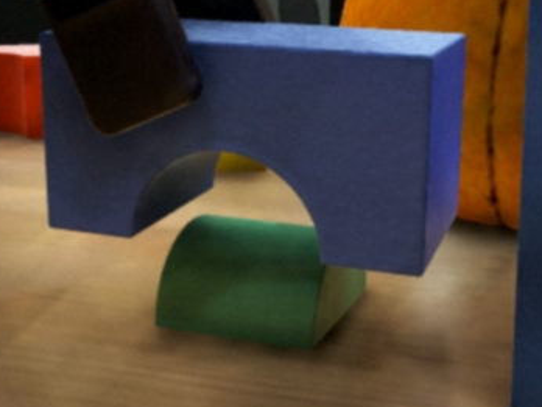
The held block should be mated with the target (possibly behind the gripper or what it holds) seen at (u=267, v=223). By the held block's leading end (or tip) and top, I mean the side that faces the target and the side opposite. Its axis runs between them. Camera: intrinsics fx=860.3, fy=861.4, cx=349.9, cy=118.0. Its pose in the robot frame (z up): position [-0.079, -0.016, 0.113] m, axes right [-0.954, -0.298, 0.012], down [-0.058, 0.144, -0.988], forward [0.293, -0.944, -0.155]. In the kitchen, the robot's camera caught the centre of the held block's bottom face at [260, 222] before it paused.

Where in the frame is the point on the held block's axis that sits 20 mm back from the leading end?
[260, 125]

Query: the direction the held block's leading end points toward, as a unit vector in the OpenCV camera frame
[-0.02, 0.98, 0.21]

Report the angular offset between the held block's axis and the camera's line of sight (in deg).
71

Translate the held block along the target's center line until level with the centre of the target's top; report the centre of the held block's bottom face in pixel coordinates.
[260, 243]

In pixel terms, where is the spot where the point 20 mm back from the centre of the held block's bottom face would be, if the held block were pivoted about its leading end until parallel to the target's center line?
[260, 124]

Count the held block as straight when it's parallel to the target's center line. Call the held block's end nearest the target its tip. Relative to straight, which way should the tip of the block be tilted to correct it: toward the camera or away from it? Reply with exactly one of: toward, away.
toward

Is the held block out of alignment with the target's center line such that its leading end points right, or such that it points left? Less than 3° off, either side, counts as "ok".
ok

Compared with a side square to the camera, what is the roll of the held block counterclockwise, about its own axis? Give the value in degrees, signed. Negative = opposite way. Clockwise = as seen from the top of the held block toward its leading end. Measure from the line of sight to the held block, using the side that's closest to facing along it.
-22

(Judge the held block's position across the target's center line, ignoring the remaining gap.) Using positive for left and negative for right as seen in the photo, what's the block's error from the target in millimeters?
+1.5 mm

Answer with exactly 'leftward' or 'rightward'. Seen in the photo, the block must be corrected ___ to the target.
rightward

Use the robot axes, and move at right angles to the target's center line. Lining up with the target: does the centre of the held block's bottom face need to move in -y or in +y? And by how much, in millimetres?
14.2 mm -y

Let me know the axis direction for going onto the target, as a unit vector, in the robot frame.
[0.00, 0.00, -1.00]

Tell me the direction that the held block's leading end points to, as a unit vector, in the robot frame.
[0.03, -0.05, -1.00]

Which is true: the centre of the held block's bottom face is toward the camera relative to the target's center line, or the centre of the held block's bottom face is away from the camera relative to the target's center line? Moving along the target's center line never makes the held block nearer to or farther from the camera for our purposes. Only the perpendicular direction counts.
toward
